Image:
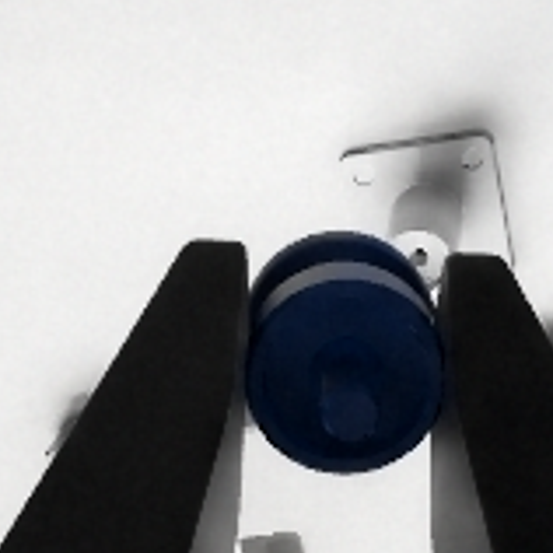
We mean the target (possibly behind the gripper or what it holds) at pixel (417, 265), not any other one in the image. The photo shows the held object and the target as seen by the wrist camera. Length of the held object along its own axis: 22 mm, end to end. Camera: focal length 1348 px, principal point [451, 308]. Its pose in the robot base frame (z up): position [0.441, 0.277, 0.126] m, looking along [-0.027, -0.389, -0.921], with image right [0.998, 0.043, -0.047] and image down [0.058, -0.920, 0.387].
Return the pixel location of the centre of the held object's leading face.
[339, 323]
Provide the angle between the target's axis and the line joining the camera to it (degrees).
21.4°
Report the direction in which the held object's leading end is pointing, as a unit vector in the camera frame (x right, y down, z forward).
[-0.11, -0.24, 0.96]
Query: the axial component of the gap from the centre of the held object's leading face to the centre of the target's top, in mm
36.1 mm
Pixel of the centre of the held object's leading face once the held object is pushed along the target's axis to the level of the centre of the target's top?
[383, 181]
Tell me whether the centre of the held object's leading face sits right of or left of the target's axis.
Left
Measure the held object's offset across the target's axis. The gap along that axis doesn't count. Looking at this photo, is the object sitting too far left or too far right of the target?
It's sitting too far left.
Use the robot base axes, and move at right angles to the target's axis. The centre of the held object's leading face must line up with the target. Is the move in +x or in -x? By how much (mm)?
+x, 3.8 mm
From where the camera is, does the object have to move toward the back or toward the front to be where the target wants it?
back
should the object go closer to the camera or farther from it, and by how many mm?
farther from the camera, 8.0 mm
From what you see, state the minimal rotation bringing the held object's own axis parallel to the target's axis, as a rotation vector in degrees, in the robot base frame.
[9, -9, 0]
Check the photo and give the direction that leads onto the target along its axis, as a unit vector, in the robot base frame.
[0.00, 0.00, -1.00]
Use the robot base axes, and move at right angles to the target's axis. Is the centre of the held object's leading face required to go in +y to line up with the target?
No
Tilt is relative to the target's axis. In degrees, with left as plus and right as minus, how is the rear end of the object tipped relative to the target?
-6.8°
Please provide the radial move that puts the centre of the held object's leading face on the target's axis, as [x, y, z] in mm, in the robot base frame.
[3.8, -8.9, 0.0]
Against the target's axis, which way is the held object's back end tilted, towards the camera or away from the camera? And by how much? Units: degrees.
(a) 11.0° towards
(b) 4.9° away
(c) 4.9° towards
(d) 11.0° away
a
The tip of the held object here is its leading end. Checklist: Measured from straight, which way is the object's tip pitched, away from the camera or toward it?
The tip is pitched 11.0° away from the camera.
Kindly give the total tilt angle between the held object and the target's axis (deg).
12.9°
